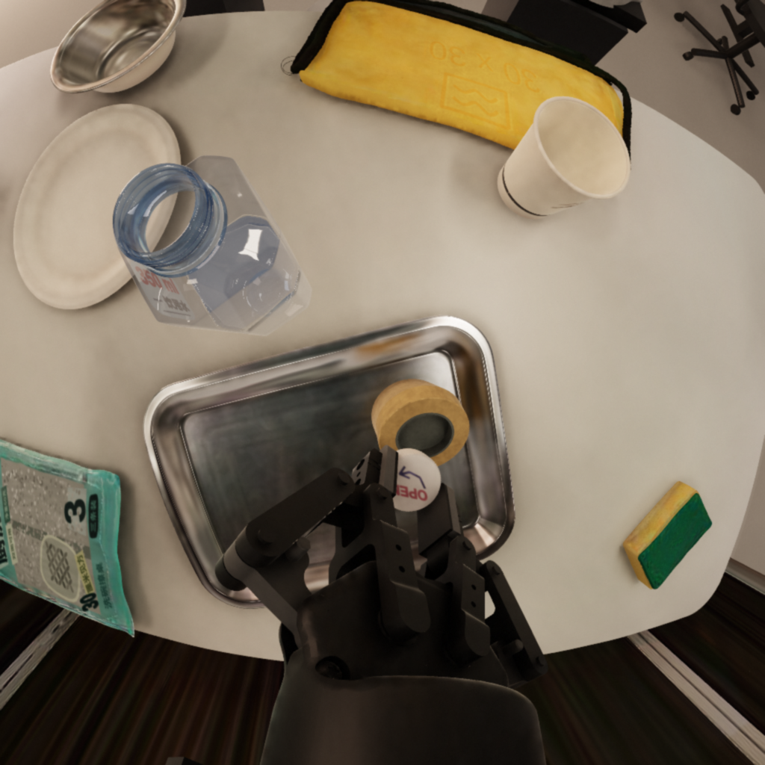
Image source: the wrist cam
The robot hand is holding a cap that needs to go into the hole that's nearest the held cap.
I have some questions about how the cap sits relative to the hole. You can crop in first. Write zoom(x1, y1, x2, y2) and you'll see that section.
zoom(280, 350, 500, 570)
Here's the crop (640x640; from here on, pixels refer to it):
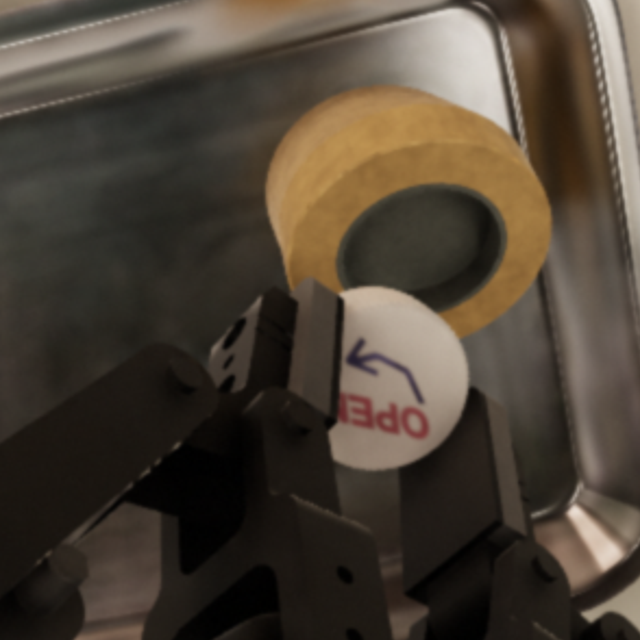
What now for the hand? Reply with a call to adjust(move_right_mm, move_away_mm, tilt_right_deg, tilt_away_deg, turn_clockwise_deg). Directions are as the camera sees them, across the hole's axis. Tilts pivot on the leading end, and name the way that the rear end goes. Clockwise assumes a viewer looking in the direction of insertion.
adjust(17.5, 7.4, -12, 26, 0)
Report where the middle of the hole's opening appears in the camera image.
(422, 254)
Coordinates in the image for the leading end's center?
(366, 371)
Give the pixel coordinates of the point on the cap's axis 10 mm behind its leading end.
(381, 386)
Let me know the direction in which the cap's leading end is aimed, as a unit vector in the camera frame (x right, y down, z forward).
[-0.21, -0.05, 0.98]
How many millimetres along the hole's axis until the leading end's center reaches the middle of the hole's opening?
34 mm
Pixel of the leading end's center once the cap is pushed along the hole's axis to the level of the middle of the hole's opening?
(334, 254)
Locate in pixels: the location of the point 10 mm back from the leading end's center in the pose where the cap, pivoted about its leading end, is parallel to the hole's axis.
(376, 410)
